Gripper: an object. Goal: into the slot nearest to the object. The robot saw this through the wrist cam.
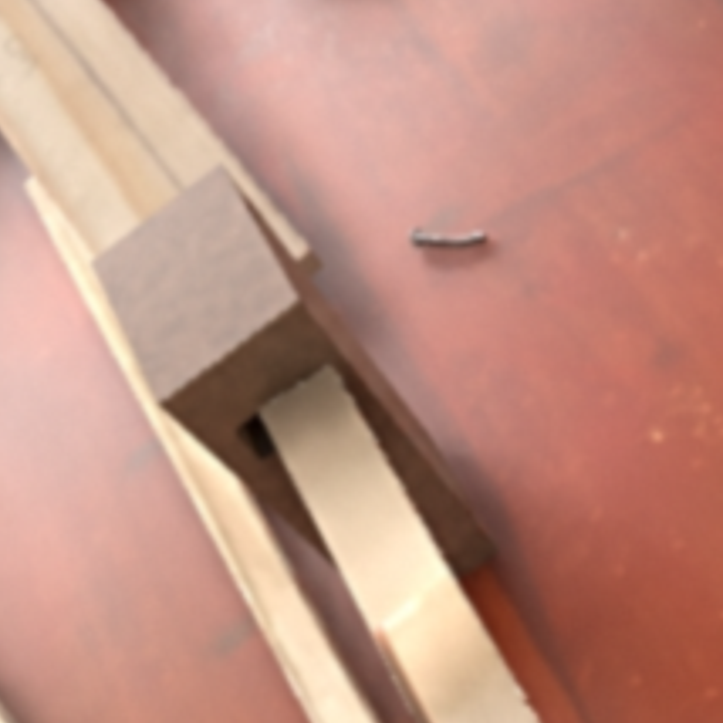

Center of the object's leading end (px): [301, 397]
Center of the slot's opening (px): [284, 419]
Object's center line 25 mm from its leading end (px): [350, 487]
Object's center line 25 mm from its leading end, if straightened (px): [349, 485]
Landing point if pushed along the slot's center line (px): [300, 394]
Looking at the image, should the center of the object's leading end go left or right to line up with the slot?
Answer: Left
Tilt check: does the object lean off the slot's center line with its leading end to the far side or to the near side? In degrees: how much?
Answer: 1° to the near side
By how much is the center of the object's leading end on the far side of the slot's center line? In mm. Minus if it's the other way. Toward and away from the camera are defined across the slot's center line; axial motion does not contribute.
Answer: -3.4
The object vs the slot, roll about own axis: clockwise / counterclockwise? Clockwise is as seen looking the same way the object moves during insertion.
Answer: Clockwise
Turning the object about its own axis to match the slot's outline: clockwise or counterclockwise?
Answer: Counterclockwise
